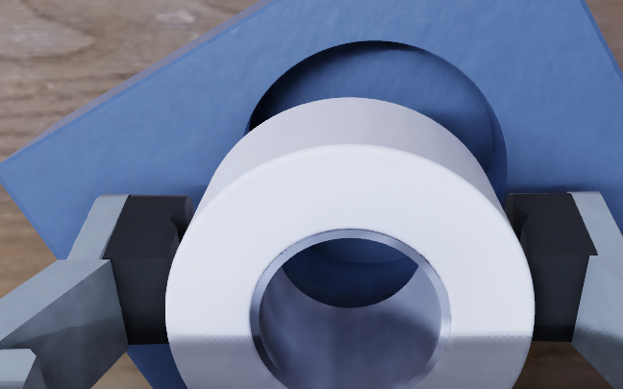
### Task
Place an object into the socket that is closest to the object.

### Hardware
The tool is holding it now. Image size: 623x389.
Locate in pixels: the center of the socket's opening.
(373, 173)
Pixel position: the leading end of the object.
(349, 241)
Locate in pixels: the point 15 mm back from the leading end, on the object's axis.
(350, 285)
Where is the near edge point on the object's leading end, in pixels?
(337, 96)
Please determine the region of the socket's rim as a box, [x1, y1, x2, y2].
[238, 40, 507, 295]
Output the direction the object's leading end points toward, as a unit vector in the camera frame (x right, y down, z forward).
[0.00, -0.25, 0.97]
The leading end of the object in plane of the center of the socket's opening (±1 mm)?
no
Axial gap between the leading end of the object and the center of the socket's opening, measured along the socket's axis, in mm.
20 mm
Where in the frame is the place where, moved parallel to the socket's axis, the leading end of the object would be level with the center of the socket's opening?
(348, 199)
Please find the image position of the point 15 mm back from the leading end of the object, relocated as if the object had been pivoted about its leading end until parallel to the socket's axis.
(351, 283)
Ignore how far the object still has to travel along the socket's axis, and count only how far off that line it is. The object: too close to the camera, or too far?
Too far
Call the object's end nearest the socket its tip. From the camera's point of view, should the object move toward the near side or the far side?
Toward the near side.
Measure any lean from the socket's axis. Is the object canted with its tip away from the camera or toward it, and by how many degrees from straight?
Tip toward the camera, 1.6°
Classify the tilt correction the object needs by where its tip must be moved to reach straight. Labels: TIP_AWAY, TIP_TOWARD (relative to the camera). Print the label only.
TIP_AWAY
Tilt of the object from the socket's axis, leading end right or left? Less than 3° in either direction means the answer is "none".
none
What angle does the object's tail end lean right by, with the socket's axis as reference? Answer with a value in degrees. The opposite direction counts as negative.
-0.8
